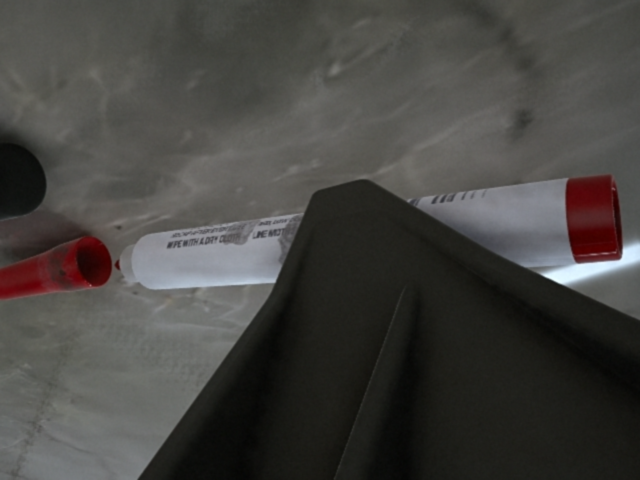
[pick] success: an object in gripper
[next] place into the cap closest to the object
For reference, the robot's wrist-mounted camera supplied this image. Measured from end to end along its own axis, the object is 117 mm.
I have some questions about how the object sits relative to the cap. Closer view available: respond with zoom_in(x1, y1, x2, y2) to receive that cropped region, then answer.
zoom_in(10, 190, 210, 390)
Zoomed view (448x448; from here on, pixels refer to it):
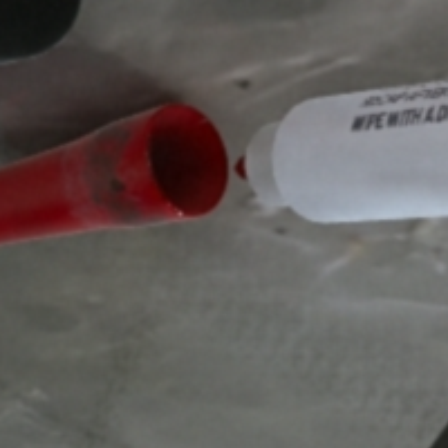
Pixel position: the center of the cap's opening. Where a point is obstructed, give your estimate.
(189, 159)
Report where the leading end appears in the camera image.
(235, 168)
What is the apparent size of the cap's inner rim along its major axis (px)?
106 px
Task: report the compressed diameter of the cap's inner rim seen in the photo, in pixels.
75 px
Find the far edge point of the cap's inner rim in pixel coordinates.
(224, 151)
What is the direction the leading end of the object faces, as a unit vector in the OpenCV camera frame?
[-0.84, 0.09, 0.54]
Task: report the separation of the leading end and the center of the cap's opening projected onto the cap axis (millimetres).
6.9 mm
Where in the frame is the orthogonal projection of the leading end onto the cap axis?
(235, 147)
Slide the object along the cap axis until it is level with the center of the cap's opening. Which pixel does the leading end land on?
(189, 180)
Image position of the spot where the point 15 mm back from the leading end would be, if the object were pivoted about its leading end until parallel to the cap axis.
(341, 142)
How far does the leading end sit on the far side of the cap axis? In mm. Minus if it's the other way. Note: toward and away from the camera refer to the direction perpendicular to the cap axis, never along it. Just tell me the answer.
-0.8
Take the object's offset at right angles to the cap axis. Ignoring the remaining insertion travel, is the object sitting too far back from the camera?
No.
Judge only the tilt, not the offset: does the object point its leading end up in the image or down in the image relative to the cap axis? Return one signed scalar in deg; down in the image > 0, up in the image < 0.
-5
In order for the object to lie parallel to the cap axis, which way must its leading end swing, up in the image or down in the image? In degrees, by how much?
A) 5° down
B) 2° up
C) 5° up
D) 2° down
A
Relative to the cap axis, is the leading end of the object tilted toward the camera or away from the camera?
away
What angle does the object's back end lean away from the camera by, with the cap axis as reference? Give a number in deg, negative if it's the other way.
-14
